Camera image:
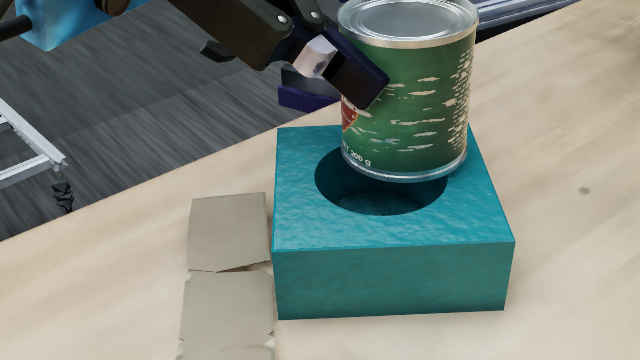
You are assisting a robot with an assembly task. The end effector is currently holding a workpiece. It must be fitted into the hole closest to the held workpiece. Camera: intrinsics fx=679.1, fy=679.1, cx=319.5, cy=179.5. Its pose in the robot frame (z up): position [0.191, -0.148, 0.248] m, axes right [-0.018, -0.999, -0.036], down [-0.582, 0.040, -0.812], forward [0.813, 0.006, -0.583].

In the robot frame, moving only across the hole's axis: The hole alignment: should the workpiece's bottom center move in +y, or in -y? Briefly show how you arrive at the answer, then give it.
Move right ≈ -11.5 mm, along [-0.12, -0.99, 0.00]
Move away from the camera ≈ -22.6 mm, along [0.99, -0.12, 0.00]
y: -11.5 × -0.99 + -22.6 × -0.12 = 14.1 mm
Final answer: +y
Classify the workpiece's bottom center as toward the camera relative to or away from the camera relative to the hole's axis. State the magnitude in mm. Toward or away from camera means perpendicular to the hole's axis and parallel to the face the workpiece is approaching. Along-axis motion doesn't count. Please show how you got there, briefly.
Bottom at [403, 147], hole at [380, 174]
Gap along the axis ≈ 2.1 mm
Pushed straight in, it lands at [403, 150]
Its miss has a component of 24.1 px away from the camera
Scale that way ≈ 1.06 px/mm
Offset = 24.1 / 1.06 = 22.7 mm
Final answer: away, 22.7 mm
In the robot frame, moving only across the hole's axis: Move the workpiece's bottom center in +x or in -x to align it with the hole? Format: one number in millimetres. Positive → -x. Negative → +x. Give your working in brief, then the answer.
Move right ≈ -11.5 mm, along [-0.12, -0.99, 0.00]
Move away from the camera ≈ -22.6 mm, along [0.99, -0.12, 0.00]
x: -11.5 × -0.12 + -22.6 × 0.99 = -21.0 mm
Final answer: 21.0
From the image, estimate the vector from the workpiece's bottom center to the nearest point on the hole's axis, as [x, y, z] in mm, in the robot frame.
[-21.1, 14.2, 0.0]
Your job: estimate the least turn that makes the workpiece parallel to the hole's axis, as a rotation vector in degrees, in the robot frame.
[1, -1, 0]
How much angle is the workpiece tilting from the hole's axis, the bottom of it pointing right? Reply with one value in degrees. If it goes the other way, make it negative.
1
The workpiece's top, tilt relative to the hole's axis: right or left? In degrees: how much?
left, 1°
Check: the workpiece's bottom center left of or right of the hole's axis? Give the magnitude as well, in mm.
right, 11.5 mm
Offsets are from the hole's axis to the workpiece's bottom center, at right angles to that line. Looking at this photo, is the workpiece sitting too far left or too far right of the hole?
It's sitting too far right.
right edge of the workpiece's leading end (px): [466, 148]
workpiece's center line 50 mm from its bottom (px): [405, 62]
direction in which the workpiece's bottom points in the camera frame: [0.05, 0.82, 0.57]
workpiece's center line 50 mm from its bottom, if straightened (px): [406, 62]
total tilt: 1°
